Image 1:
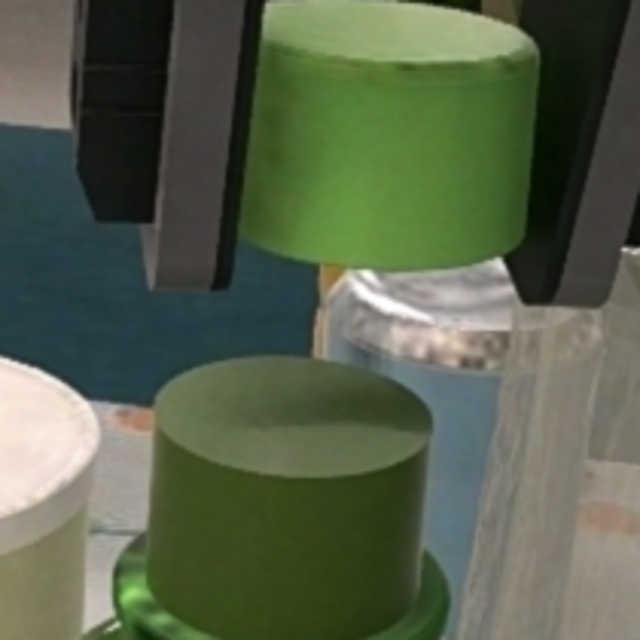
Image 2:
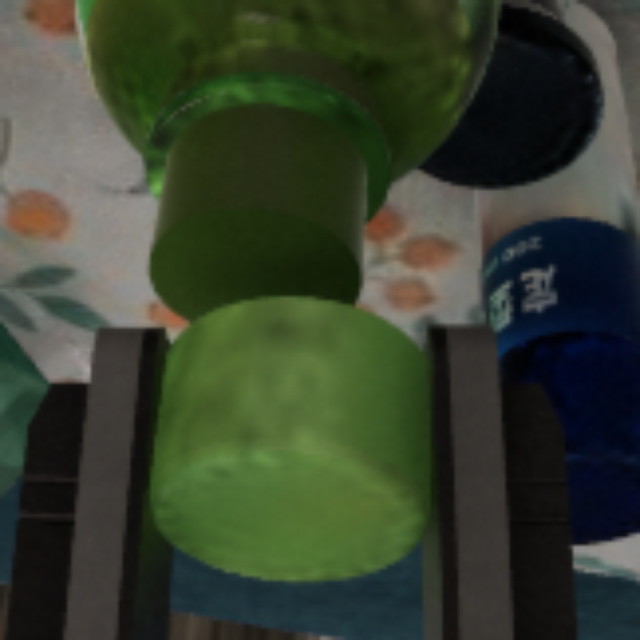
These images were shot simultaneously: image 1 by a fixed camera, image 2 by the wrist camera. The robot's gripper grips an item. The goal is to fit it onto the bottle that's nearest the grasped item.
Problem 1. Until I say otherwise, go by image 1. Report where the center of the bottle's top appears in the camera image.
(294, 412)
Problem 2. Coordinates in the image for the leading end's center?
(367, 219)
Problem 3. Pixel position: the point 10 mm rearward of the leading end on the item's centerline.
(375, 114)
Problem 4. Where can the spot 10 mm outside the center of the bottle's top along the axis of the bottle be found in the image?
(301, 311)
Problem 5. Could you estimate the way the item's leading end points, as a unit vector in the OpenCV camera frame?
[-0.07, 0.95, 0.30]
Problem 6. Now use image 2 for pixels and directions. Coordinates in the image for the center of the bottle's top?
(255, 278)
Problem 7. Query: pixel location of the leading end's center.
(298, 379)
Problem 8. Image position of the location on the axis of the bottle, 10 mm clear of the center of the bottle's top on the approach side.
(247, 346)
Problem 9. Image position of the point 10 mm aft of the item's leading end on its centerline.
(292, 458)
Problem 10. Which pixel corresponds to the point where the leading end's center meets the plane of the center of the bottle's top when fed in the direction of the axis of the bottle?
(307, 257)
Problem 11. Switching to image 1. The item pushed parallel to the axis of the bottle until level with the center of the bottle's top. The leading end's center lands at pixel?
(353, 391)
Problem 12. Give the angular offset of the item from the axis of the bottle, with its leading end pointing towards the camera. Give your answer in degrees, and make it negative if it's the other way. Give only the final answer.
1.3
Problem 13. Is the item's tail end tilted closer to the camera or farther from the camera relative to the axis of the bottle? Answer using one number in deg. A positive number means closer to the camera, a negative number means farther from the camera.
-1.3
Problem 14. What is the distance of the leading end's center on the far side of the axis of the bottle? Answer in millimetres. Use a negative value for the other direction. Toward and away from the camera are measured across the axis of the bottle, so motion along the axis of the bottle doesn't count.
6
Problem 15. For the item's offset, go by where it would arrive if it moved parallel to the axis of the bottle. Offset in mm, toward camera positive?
-6 mm
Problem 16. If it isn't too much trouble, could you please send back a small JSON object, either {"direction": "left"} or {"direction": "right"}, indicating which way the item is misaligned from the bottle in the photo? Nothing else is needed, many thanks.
{"direction": "right"}
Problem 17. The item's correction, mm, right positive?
-5 mm
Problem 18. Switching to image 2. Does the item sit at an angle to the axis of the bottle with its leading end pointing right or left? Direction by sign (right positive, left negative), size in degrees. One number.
-0.1
